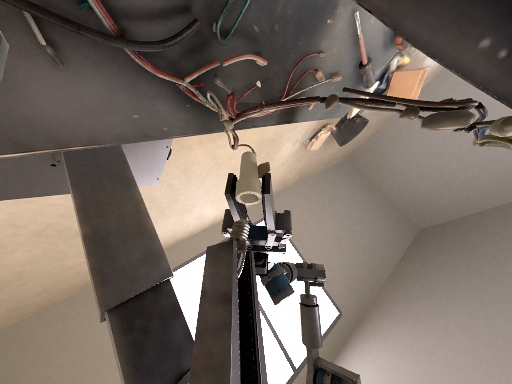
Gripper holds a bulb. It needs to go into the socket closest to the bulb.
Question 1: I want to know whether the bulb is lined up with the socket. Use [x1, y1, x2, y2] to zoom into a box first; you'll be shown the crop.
[190, 170, 290, 270]
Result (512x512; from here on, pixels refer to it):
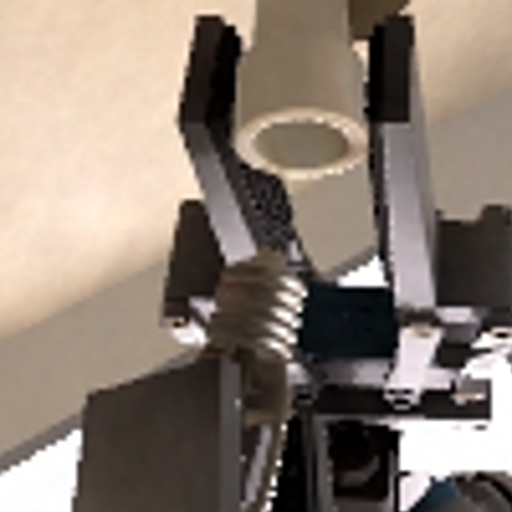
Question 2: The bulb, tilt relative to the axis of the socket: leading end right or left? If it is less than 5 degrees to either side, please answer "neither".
Right
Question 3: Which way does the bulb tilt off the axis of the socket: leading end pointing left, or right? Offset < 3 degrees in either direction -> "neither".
Right
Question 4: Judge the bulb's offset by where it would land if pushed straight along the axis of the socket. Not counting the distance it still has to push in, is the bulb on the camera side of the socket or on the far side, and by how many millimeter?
On the far side, 10 mm.
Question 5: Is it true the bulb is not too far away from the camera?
No
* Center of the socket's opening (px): (300, 146)
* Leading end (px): (272, 251)
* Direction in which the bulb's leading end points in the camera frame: [0.21, -0.85, 0.49]
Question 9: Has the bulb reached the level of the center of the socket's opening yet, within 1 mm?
No
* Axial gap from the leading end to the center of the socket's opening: 14 mm
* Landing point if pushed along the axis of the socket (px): (274, 177)
